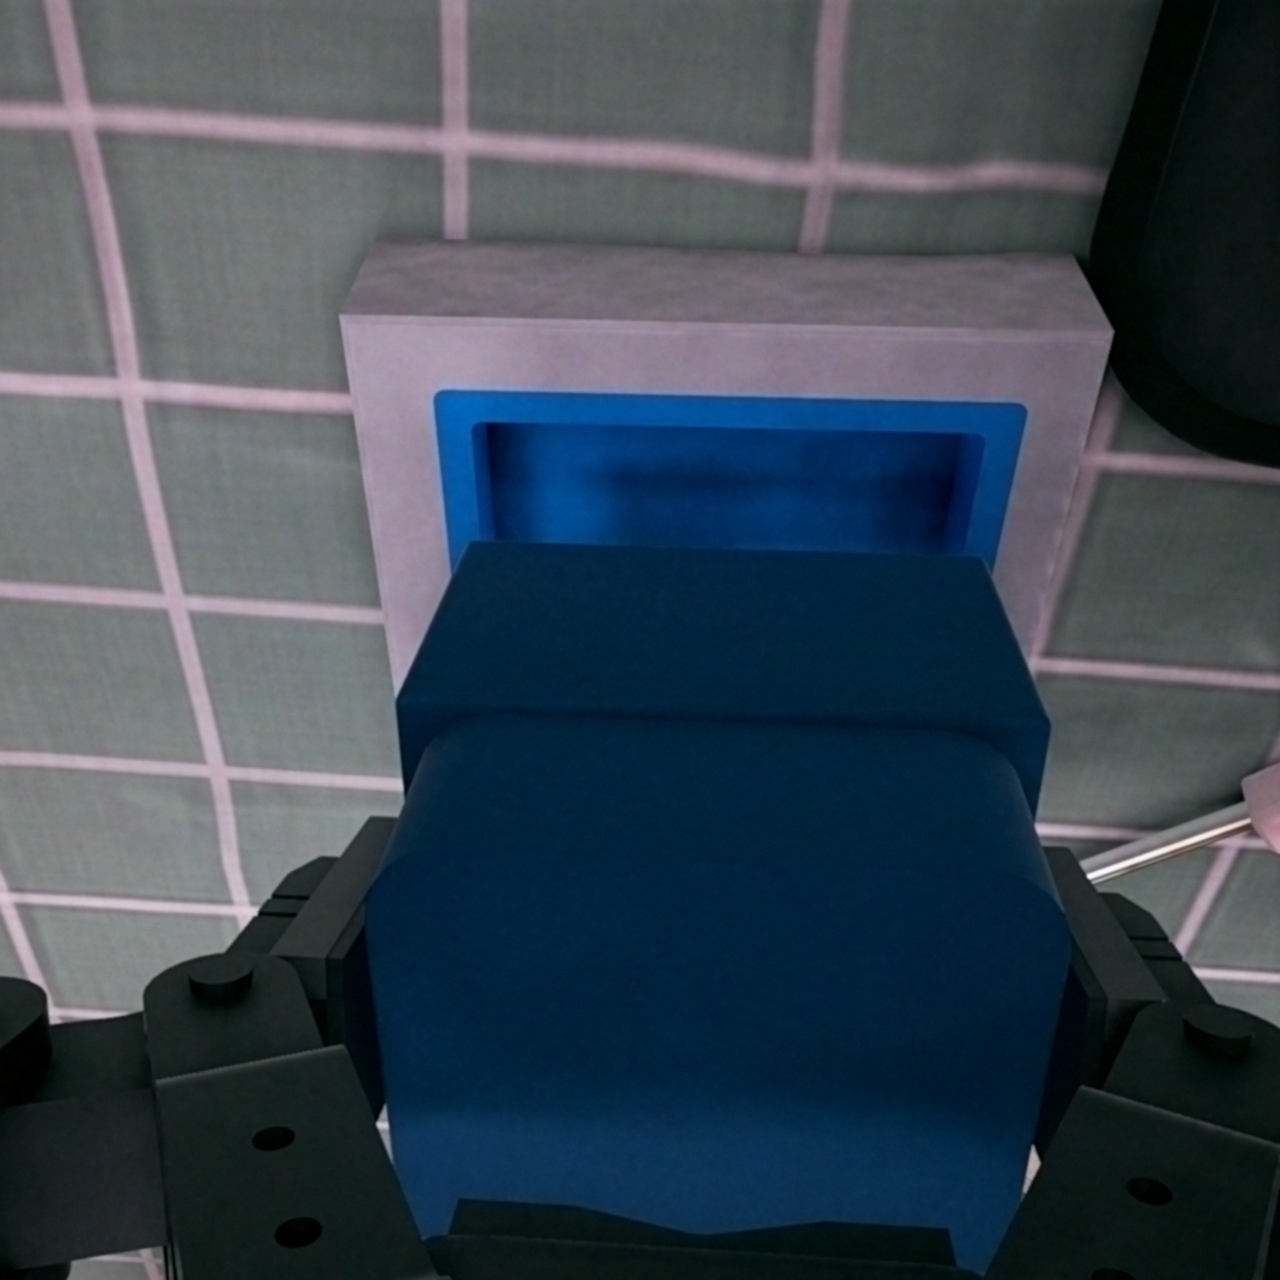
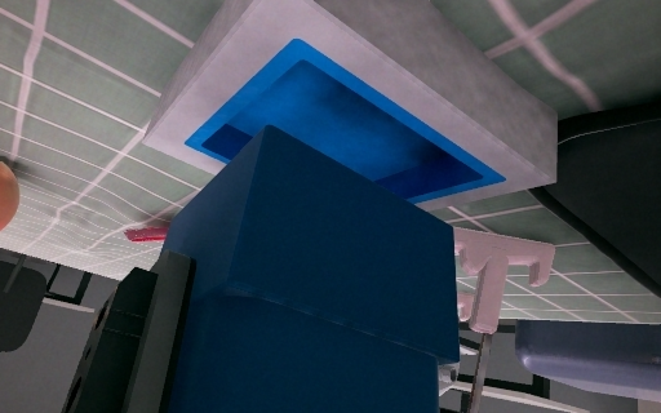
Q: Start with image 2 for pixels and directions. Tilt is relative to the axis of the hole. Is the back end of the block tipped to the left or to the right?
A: right
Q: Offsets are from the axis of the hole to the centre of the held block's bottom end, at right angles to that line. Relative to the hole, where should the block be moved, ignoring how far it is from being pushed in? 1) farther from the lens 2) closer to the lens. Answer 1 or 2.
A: 2
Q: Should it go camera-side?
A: Yes.
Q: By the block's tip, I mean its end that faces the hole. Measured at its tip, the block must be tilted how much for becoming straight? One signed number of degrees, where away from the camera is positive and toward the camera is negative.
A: -11.1°
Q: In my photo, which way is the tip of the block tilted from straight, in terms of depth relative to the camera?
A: Away from the camera
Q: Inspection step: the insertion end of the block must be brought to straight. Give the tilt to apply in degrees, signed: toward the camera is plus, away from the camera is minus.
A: 11.1°
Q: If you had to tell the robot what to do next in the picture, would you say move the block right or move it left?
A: I'd say move it right.
